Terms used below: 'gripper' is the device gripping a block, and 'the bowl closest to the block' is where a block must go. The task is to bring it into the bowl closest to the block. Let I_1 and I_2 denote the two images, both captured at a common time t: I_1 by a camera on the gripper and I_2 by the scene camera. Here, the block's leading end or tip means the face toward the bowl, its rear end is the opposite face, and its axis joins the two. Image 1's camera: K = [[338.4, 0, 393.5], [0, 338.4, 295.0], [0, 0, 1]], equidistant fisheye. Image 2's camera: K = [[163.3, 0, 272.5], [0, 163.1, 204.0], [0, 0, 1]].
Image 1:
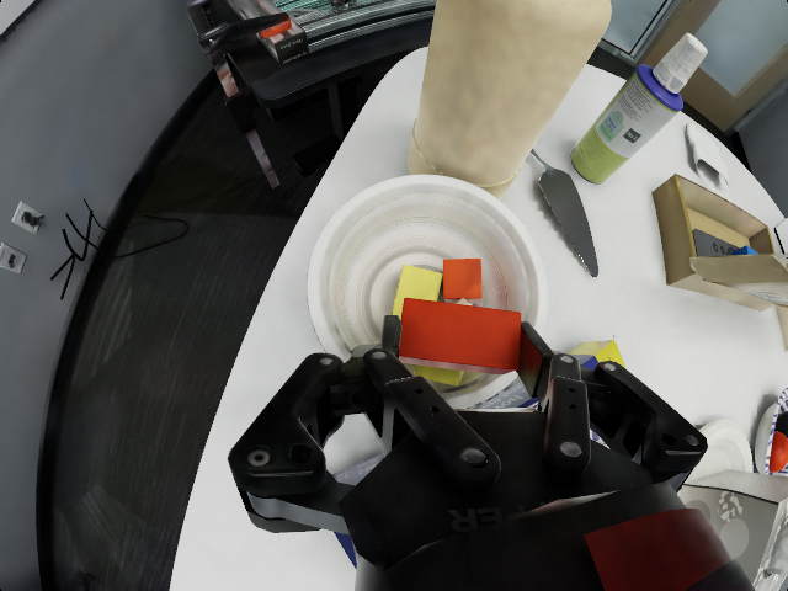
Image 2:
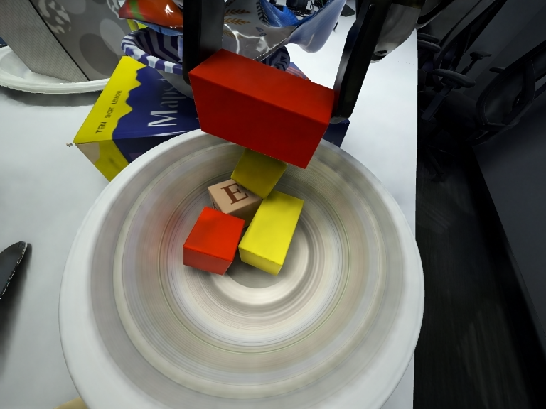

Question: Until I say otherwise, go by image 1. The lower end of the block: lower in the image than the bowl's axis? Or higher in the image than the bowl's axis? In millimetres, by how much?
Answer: Lower, 39.3 mm
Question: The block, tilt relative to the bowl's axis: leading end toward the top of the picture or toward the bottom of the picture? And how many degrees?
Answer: Down, 5°
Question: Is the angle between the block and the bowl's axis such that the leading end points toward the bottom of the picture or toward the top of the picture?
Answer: Down
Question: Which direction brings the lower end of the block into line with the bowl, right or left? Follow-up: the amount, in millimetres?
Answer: Left, 7.0 mm
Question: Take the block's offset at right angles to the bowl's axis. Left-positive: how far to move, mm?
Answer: 7.0 mm
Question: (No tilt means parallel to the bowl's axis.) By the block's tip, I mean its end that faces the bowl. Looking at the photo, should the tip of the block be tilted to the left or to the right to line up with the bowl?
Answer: To the left.
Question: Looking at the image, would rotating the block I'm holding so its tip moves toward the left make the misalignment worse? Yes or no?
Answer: No
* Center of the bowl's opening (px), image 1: (435, 281)
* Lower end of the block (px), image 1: (454, 343)
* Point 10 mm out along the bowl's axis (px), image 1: (438, 276)
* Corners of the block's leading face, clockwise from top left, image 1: (404, 311), (507, 324), (503, 375), (397, 362)
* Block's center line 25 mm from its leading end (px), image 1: (461, 333)
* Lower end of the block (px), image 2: (262, 134)
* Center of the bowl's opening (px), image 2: (260, 206)
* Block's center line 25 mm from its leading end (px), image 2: (268, 86)
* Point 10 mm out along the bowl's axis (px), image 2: (261, 194)
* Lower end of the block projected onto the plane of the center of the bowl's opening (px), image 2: (261, 155)
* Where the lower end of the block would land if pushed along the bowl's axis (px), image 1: (448, 346)
